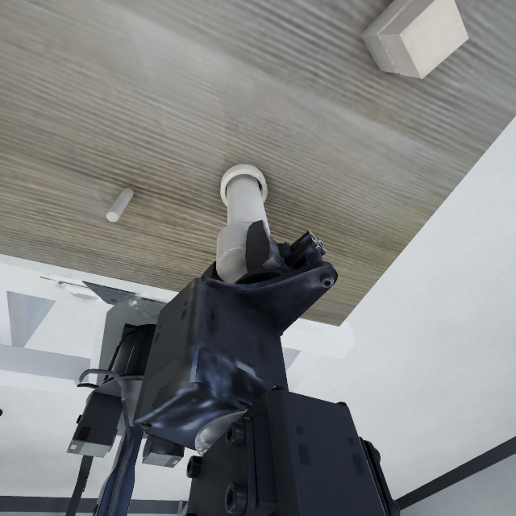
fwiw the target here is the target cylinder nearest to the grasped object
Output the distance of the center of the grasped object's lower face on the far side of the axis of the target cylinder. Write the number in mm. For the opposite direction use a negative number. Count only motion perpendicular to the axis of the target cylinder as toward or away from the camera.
-1
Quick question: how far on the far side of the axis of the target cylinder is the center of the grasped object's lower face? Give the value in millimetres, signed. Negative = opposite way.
-1
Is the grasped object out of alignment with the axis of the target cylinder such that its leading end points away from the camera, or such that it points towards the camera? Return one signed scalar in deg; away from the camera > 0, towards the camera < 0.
0
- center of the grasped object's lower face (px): (239, 241)
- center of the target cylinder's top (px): (249, 240)
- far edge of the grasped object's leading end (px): (241, 259)
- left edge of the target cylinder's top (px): (227, 242)
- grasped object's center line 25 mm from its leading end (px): (241, 264)
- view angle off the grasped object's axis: 33°
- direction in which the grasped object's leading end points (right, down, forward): [-0.10, -0.58, 0.81]
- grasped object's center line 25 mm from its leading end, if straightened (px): (240, 264)
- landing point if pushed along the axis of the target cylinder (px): (239, 240)
